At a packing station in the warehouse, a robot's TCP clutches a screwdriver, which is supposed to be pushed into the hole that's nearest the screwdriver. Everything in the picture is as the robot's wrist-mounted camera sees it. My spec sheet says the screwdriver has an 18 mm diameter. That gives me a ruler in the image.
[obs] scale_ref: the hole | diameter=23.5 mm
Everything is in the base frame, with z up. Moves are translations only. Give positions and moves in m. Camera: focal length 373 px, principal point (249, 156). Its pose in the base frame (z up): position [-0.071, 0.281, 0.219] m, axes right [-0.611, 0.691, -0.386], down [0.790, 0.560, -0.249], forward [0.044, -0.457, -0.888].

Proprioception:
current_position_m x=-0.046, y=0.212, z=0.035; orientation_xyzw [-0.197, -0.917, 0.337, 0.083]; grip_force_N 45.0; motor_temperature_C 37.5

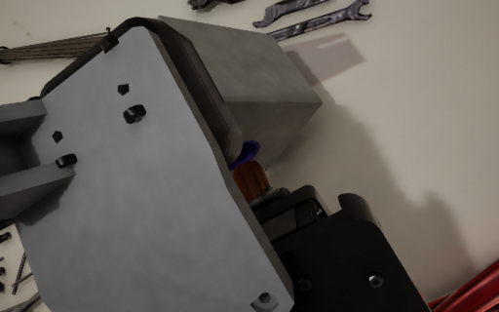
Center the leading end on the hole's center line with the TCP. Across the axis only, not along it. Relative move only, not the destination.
x=0.000, y=0.000, z=0.004
